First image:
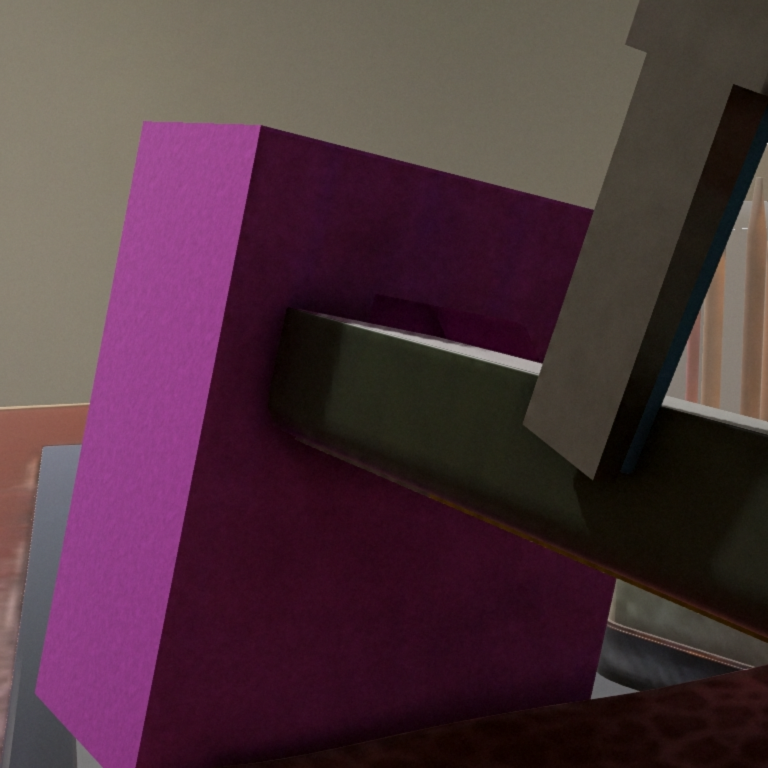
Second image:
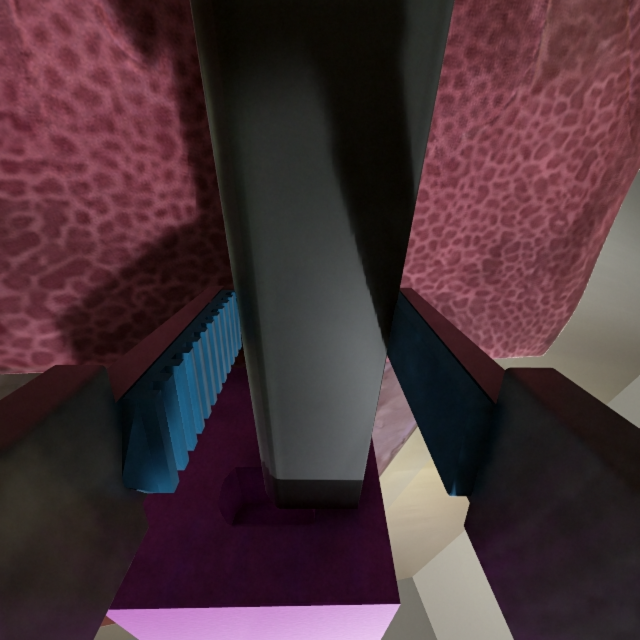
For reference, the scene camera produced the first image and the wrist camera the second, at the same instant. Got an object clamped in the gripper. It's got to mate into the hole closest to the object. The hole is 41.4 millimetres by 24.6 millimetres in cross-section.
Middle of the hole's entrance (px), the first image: x=452, y=373
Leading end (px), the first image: x=365, y=384
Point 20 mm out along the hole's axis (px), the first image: x=511, y=390
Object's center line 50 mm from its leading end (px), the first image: x=518, y=435
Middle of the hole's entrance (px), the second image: x=267, y=493
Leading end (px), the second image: x=311, y=482
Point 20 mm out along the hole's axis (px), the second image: x=263, y=469
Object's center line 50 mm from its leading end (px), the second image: x=311, y=410
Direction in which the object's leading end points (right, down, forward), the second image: [-0.02, 0.81, 0.58]
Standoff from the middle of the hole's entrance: 0.2 mm
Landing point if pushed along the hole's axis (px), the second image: x=311, y=482
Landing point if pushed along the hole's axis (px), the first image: x=365, y=384
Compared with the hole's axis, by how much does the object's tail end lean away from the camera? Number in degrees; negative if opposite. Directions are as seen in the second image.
0
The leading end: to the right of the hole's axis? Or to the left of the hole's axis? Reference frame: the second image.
Right
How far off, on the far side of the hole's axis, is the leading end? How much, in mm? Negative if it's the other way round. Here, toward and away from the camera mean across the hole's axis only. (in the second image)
2.3
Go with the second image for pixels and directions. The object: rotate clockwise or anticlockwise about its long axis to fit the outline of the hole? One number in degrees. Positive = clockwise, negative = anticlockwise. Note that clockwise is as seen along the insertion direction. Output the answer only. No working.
-1
